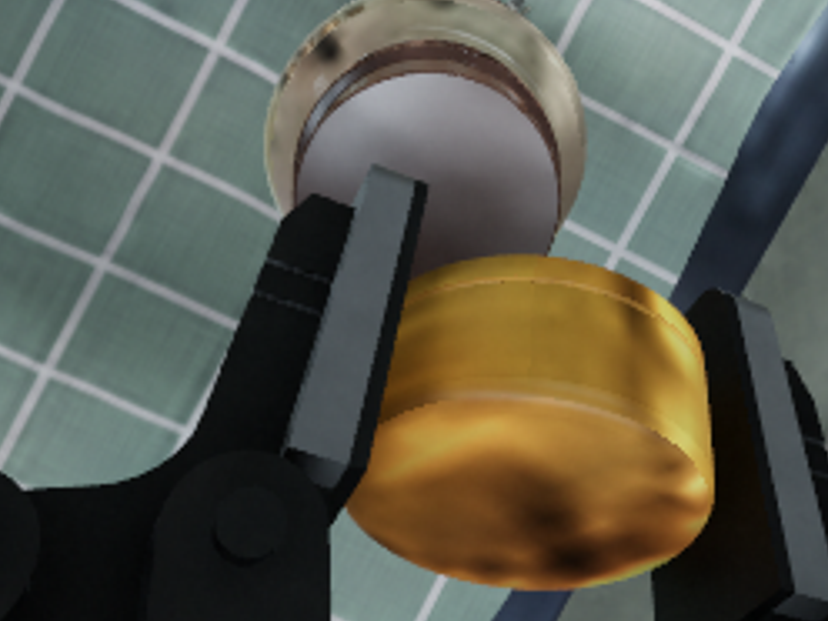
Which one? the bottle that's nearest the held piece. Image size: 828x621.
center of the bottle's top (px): (428, 203)
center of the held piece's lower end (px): (531, 369)
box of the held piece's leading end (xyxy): [361, 253, 703, 461]
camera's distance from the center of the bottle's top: 11.5 cm
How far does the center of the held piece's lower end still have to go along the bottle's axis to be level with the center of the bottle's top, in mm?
Hard to tell from nearly end-on: roughly 10 to 23 mm. A side view would settle it.
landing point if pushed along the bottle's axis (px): (520, 324)
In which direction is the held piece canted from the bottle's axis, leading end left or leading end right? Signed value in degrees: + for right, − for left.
+12
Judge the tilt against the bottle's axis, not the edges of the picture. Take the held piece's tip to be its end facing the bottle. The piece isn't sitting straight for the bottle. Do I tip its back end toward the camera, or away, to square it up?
Toward
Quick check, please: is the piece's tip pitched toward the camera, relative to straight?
Yes
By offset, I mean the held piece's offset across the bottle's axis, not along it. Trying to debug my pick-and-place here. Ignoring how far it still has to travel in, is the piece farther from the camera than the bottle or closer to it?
Farther
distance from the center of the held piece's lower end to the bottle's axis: 20.3 mm
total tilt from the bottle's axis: 32°
